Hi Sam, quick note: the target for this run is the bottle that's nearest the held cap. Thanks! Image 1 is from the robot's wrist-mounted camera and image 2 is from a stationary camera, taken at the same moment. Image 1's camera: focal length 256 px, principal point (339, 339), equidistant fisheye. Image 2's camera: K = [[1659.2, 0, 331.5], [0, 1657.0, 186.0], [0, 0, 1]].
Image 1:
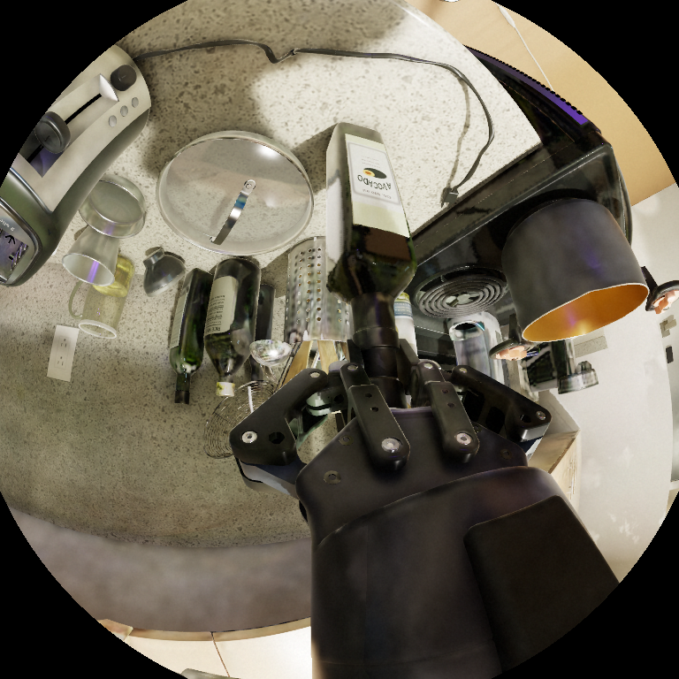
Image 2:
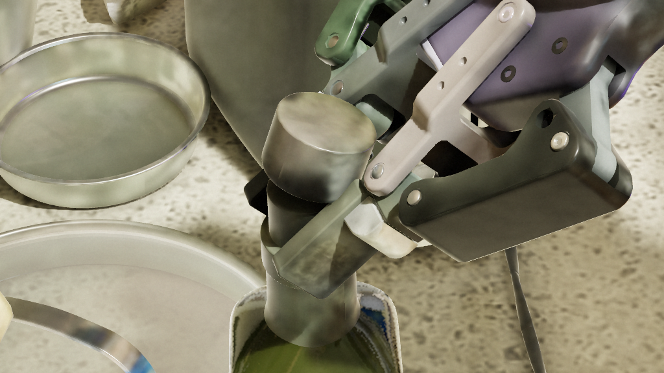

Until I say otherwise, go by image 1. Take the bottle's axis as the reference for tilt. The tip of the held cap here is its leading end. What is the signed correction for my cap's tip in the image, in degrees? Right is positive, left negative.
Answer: 3°
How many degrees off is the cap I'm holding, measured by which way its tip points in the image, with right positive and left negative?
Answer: -3°
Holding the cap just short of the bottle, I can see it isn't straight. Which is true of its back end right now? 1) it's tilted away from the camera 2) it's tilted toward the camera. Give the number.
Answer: 2
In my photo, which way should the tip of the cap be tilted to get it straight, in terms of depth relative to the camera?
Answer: Toward the camera
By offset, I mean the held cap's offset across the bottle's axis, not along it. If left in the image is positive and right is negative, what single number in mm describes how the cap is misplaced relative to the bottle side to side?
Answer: -1 mm
